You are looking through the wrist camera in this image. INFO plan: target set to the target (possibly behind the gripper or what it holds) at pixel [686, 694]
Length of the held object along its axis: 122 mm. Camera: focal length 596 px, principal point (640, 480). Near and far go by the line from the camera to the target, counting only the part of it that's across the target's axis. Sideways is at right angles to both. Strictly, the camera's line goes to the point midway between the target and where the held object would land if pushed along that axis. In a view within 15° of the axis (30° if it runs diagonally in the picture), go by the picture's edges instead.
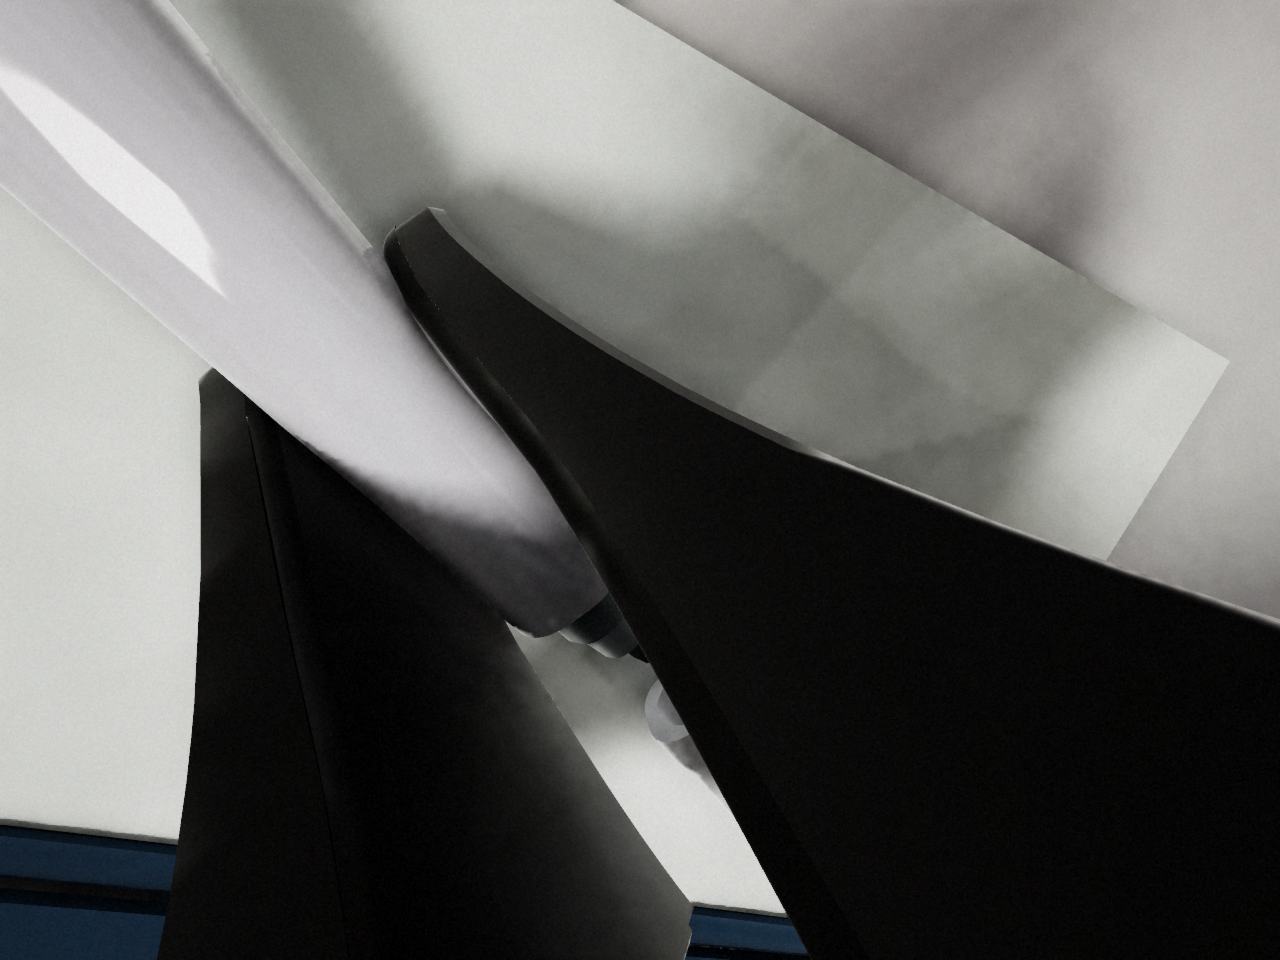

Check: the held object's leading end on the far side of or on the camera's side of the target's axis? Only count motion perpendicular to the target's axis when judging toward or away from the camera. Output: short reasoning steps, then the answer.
Leading end at (647, 661), target at (686, 694)
Gap along the axis ≈ 14.0 mm
Pushed straight in, it lands at (697, 721)
Its miss has a component of 27.6 px towards the camera
Scale that way ≈ 4.27 px/mm
Offset = 27.6 / 4.27 = 6.5 mm
=> camera's side
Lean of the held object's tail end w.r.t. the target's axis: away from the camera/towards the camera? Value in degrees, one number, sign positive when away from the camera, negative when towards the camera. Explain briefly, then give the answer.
If it were straight, the held object would be seen about 56° from end-on
It's seen about 42° from end-on
Its tail end leans 56 - 42 = 14° towards the camera, so its leading end points away from the camera
=> -14
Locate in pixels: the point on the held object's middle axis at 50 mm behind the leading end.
(400, 408)
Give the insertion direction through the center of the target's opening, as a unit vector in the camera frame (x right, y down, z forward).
[0.55, 0.76, 0.35]
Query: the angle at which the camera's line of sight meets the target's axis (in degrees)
52°
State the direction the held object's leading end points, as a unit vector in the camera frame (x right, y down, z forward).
[0.48, 0.66, 0.57]
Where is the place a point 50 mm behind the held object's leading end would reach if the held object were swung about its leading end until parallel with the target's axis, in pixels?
(411, 377)
